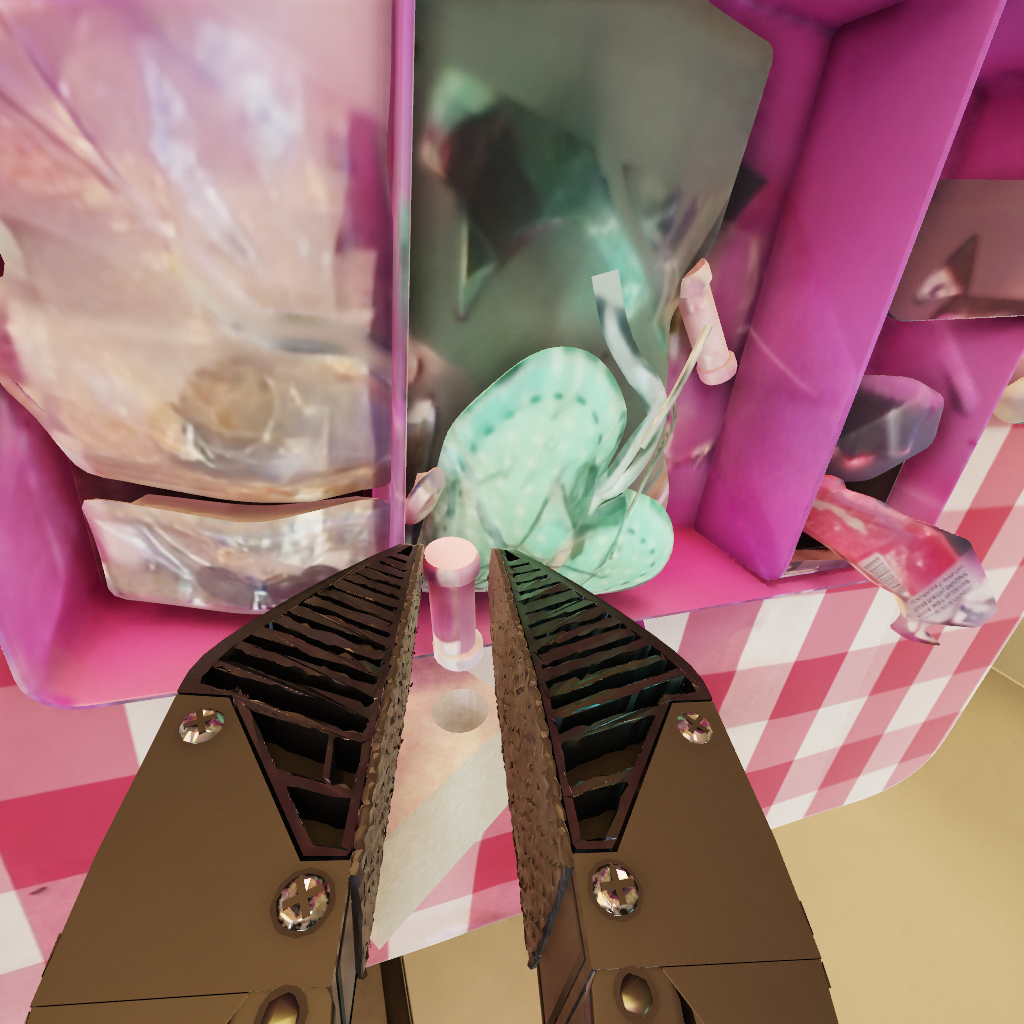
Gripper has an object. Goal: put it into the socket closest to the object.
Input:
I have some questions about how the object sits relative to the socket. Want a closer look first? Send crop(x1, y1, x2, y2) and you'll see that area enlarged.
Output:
crop(300, 520, 590, 810)
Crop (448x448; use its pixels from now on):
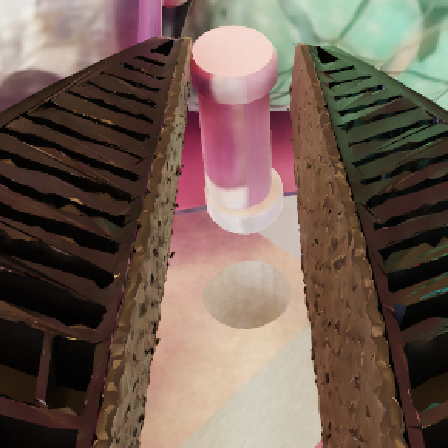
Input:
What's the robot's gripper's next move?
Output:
Tilt the object's tail end 8 degrees to the far side, pivoting on its leading end. Then push it straight in.
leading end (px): [244, 206]
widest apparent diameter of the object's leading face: 76 px
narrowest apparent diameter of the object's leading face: 59 px
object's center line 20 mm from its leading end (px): [244, 117]
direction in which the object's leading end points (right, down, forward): [-0.05, 0.82, 0.57]
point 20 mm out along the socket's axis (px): [244, 205]
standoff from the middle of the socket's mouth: 19.5 mm
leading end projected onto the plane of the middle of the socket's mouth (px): [247, 291]
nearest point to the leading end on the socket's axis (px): [244, 208]
